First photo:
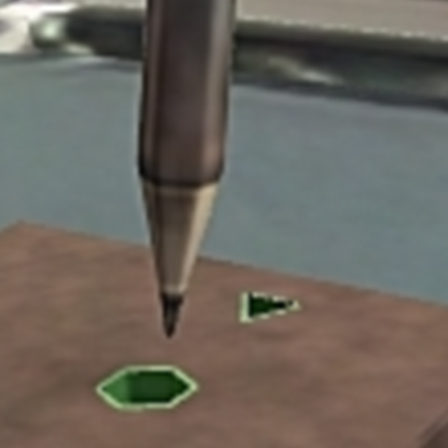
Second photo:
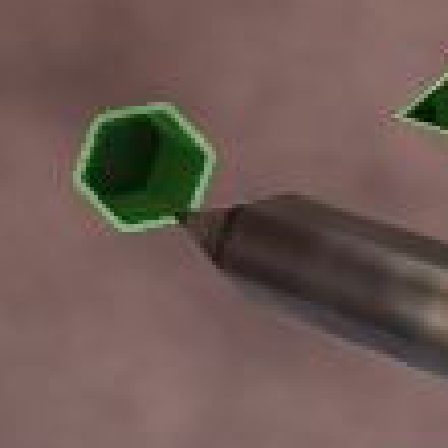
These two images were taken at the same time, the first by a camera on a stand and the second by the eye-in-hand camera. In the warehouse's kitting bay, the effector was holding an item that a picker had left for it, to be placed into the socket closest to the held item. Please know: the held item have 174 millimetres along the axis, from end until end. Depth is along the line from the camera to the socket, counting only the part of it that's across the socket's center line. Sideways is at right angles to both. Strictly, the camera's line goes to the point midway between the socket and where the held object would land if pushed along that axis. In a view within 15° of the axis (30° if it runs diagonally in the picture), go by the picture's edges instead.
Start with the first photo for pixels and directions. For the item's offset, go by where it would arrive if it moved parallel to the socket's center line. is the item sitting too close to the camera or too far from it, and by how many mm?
too close to the camera, 1.3 mm

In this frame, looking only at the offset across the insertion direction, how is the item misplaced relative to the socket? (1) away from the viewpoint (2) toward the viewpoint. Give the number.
2

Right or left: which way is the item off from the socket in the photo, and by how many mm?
Right, 2.2 mm

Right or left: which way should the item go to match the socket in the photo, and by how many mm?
Left, 2.2 mm

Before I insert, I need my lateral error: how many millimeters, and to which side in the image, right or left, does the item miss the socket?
2.2 mm, right

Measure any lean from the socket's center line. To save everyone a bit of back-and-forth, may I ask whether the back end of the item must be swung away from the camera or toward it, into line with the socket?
Toward

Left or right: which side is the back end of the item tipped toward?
Right
